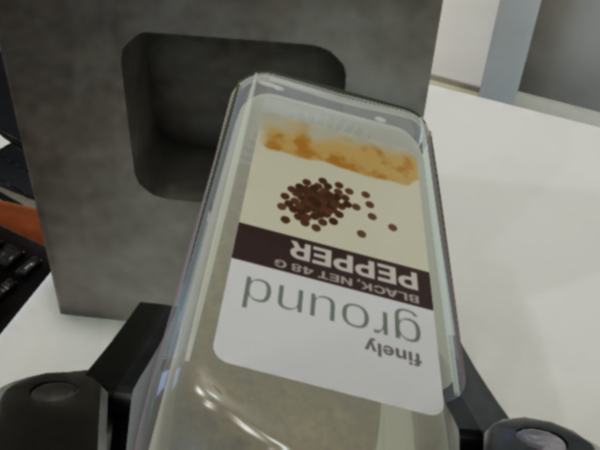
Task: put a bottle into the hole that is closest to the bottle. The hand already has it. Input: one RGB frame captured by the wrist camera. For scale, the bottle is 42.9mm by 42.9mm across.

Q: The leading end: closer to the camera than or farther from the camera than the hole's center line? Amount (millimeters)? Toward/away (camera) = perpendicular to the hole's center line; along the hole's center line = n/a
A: 4 mm farther
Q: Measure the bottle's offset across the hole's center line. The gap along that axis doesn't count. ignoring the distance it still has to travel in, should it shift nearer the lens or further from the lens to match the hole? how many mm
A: nearer the lens, 4 mm
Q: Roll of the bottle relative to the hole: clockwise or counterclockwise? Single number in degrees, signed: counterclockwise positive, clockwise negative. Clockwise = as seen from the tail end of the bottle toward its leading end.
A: -13
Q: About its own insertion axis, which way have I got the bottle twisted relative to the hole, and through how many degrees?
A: Clockwise, through 13 degrees.
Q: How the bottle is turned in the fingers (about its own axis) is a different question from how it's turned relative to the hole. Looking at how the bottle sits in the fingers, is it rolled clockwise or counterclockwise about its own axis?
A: Clockwise
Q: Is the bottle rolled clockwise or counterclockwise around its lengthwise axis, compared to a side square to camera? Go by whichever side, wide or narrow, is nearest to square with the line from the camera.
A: Clockwise
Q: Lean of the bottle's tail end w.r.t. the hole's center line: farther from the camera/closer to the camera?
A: Closer
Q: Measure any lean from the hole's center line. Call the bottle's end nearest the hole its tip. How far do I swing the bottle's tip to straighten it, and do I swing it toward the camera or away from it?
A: 7°, toward the camera
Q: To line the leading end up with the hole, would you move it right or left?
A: Left
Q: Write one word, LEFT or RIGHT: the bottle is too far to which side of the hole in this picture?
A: RIGHT
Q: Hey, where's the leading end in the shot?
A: (313, 165)
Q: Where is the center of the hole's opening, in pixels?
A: (233, 128)
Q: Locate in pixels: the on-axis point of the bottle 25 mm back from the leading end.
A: (306, 240)
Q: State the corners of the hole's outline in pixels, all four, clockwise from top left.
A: (117, 29), (349, 47), (334, 215), (136, 196)
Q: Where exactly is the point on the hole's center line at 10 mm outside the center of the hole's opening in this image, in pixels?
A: (226, 159)
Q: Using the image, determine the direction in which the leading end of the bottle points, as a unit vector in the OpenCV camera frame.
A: [0.10, -0.48, 0.87]
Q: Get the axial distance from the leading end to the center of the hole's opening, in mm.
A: 3
